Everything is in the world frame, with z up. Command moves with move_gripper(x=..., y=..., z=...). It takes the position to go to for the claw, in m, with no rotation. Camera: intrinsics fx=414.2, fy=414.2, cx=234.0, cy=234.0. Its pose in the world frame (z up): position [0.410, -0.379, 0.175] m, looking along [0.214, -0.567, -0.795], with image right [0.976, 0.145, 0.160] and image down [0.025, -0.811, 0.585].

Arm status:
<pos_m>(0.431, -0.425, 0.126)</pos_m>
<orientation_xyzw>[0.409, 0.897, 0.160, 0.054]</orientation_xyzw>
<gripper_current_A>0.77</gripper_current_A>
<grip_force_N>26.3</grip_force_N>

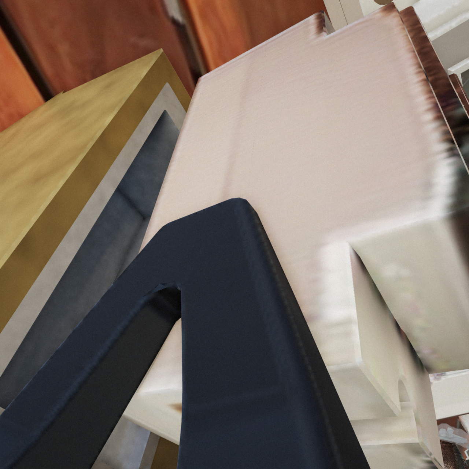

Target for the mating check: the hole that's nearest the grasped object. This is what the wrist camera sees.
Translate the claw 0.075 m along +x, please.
move_gripper(x=0.506, y=-0.425, z=0.126)

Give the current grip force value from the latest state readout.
26.3 N

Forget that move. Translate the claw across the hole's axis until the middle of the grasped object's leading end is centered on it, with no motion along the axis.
move_gripper(x=0.433, y=-0.428, z=0.127)
